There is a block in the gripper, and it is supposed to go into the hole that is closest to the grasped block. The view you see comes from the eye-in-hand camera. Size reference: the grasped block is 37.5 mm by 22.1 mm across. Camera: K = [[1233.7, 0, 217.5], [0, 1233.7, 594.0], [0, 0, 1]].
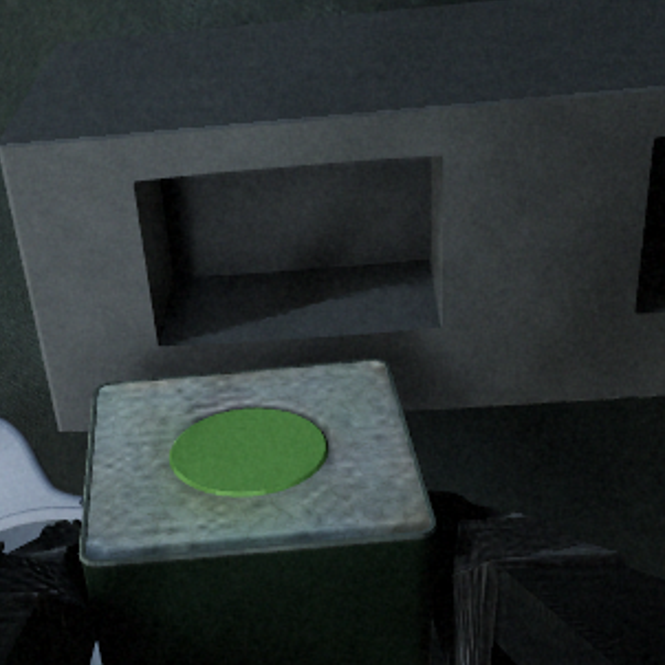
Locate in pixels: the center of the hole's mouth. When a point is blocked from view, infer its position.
(292, 256)
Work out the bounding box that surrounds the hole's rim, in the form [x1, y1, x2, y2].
[132, 153, 443, 348]
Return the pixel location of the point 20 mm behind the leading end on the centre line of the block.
(254, 530)
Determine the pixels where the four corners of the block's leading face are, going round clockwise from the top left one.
(94, 382), (386, 355), (386, 496), (116, 520)
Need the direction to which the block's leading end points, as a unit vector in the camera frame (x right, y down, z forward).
[-0.04, -0.63, 0.78]
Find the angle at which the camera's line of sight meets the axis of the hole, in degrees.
23 degrees
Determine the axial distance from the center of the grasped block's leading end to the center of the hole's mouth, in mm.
16.8 mm
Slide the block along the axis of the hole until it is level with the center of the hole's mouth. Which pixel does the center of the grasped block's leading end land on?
(251, 379)
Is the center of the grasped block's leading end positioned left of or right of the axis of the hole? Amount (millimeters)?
left, 4.4 mm
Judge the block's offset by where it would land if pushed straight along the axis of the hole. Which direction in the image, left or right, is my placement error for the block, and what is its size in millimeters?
Left, 4.4 mm
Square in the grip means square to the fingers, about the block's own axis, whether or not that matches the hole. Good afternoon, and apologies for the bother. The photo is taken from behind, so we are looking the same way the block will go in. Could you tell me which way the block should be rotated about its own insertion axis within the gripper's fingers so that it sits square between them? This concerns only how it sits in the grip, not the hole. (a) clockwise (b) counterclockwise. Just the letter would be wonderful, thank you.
a
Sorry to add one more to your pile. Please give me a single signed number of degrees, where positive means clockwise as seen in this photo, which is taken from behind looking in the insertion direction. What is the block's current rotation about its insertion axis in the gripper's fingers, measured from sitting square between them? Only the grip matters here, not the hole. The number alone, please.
-3
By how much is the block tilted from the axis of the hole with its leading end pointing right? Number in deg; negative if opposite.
-6
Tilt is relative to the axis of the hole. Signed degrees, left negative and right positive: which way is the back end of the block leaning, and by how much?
+6°
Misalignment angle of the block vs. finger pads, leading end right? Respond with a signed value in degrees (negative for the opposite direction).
0
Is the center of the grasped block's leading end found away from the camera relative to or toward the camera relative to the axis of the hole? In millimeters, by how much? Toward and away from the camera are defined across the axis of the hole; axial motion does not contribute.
away, 18.8 mm
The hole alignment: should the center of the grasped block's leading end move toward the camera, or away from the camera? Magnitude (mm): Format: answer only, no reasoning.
toward, 18.8 mm
